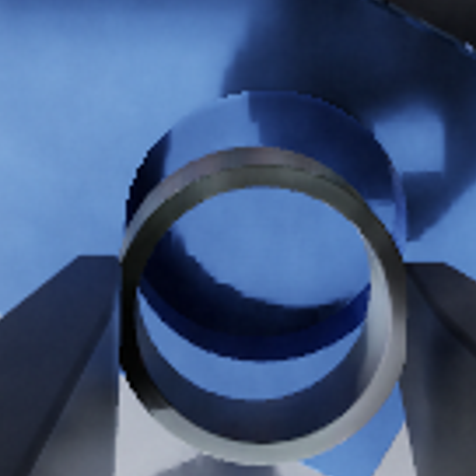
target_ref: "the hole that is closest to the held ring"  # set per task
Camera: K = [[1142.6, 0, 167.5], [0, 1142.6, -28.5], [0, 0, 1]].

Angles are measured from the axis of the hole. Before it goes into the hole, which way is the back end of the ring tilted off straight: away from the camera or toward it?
The back end is tilted 7.5° toward the camera.

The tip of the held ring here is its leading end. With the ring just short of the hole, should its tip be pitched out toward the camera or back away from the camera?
Out toward the camera

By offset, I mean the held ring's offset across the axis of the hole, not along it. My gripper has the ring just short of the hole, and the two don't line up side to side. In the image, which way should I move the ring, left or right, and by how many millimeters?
Right, 2.7 mm
